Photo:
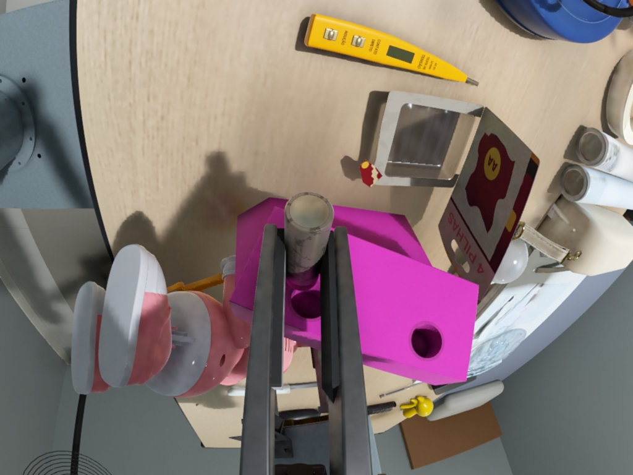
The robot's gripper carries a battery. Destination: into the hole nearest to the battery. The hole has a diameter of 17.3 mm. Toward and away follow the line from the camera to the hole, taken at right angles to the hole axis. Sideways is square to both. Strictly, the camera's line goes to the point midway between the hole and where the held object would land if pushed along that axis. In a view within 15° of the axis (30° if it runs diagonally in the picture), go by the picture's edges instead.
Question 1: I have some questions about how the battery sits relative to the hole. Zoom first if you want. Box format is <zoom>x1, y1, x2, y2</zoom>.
<zoom>200, 230, 350, 380</zoom>
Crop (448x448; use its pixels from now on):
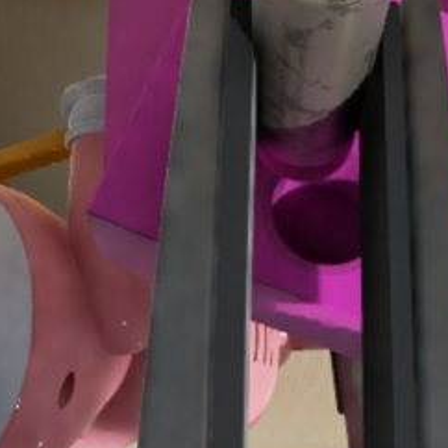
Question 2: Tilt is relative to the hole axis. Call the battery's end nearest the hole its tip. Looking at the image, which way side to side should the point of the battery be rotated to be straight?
Left
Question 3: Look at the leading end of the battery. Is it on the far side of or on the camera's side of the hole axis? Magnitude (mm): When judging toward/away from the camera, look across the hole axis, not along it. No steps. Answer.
4.4 mm to the far side
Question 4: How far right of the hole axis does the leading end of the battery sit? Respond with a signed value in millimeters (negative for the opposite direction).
-7.4
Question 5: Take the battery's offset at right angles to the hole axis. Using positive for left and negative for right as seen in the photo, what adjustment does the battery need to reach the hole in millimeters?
-7.4 mm
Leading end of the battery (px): [303, 139]
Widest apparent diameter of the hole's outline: 114 px
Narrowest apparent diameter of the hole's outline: 107 px
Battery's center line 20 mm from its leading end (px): [310, 79]
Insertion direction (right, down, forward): [-0.16, 0.47, 0.87]
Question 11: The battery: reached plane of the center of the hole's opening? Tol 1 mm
No
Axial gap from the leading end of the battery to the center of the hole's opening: 12.0 mm
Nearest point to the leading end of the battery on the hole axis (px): [340, 186]
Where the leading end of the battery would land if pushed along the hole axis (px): [293, 167]
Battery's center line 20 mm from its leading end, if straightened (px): [322, 81]
